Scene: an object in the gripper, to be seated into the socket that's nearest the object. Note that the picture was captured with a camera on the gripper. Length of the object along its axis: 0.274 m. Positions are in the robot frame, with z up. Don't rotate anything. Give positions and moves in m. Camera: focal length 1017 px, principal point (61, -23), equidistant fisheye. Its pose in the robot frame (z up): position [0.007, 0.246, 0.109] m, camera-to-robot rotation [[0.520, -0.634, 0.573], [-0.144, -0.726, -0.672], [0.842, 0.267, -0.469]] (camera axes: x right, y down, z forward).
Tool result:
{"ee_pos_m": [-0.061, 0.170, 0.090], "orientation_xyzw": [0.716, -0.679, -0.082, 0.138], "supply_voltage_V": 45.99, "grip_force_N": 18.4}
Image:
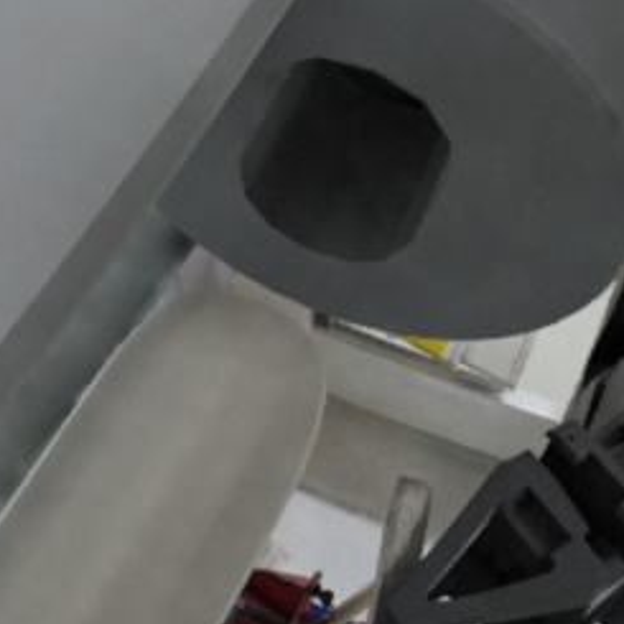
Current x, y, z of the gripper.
[-0.061, 0.170, 0.090]
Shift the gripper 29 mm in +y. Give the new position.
[-0.061, 0.199, 0.090]
